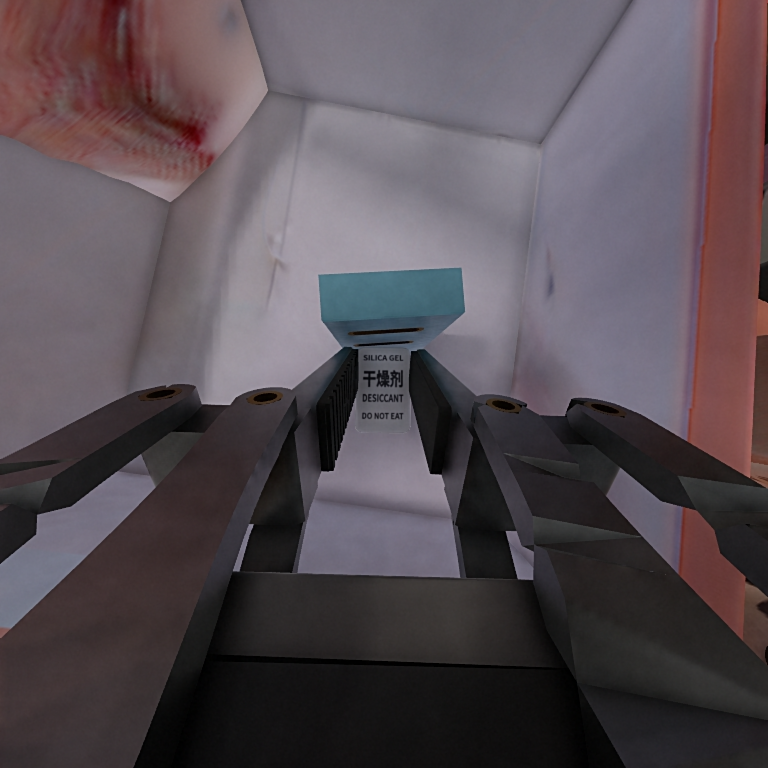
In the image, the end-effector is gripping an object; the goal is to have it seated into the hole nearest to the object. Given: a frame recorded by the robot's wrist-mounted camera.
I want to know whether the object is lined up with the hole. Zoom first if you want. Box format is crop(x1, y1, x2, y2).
crop(320, 310, 460, 450)
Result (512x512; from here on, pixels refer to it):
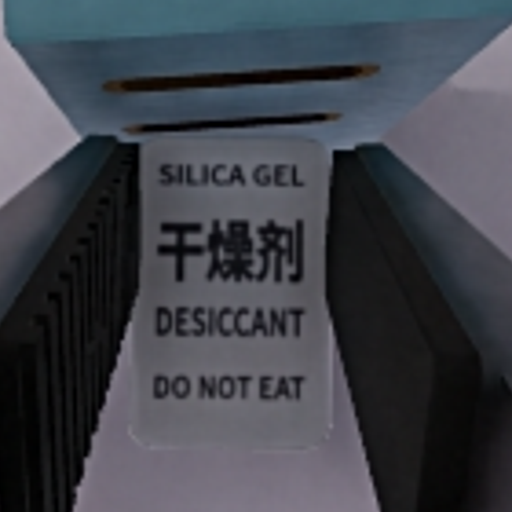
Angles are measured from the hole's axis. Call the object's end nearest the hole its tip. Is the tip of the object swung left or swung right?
It's swung right.
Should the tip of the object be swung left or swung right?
It should be swung left.
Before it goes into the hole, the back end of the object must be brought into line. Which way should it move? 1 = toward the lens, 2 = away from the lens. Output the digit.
2
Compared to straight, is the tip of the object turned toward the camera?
No
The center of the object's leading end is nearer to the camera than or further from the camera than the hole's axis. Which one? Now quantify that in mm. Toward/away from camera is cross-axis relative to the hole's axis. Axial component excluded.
Can't tell exactly from this view: somewhere between 14.0 mm nearer and 2.0 mm nearer. I'd look again from closer, or from another side.
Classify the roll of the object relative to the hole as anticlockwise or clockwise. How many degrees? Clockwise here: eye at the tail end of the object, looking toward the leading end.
Anticlockwise, 3°
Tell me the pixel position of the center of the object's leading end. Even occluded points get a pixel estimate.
(232, 135)
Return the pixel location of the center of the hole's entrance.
(232, 123)
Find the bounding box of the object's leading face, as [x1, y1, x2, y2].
[143, 130, 321, 140]
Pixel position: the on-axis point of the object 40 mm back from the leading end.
(228, 412)
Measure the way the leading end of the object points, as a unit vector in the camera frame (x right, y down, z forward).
[0.01, -0.99, 0.14]
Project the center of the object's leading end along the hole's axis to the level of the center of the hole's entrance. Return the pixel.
(231, 115)
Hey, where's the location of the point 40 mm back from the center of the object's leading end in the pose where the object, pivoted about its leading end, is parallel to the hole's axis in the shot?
(253, 408)
